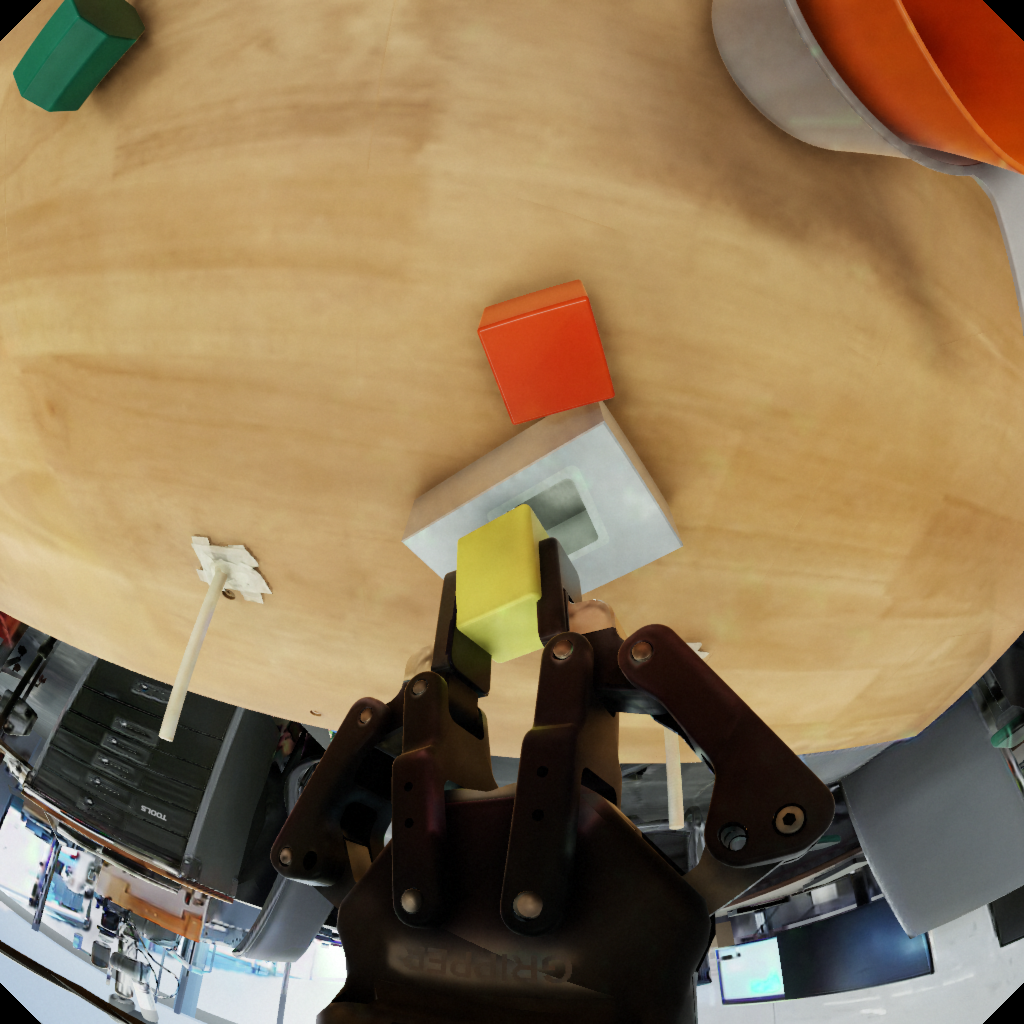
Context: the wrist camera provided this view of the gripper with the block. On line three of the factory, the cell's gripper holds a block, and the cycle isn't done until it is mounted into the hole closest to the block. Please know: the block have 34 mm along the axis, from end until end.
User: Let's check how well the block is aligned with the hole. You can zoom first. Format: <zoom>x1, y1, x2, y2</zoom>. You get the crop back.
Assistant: <zoom>320, 410, 660, 750</zoom>
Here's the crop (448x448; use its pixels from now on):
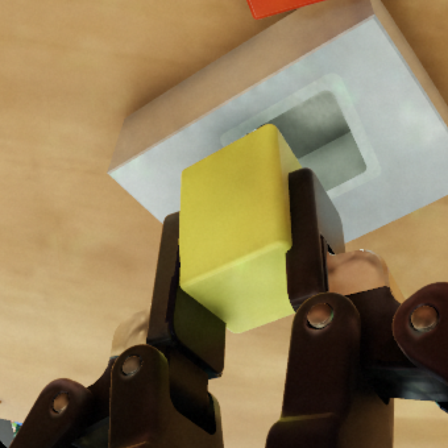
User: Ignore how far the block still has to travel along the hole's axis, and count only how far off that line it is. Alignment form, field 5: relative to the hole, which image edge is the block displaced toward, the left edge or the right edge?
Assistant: Left edge
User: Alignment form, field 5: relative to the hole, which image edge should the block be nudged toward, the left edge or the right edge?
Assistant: Right edge
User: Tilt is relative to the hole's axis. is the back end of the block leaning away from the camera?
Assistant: yes
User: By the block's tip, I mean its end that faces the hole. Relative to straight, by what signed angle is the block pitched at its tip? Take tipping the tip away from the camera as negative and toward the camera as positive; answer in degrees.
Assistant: +9°
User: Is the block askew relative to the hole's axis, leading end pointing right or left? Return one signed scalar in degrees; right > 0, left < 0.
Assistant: -5
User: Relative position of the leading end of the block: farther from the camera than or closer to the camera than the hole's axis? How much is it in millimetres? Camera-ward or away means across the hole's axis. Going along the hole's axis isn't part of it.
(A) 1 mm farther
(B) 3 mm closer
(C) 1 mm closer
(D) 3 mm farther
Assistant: C
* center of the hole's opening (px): (303, 155)
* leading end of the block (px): (249, 178)
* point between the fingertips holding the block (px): (253, 213)
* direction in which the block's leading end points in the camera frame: [-0.05, -0.72, 0.69]
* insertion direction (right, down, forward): [0.03, -0.60, 0.80]
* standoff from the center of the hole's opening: 11 mm
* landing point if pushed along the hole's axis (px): (251, 152)
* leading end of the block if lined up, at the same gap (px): (304, 181)
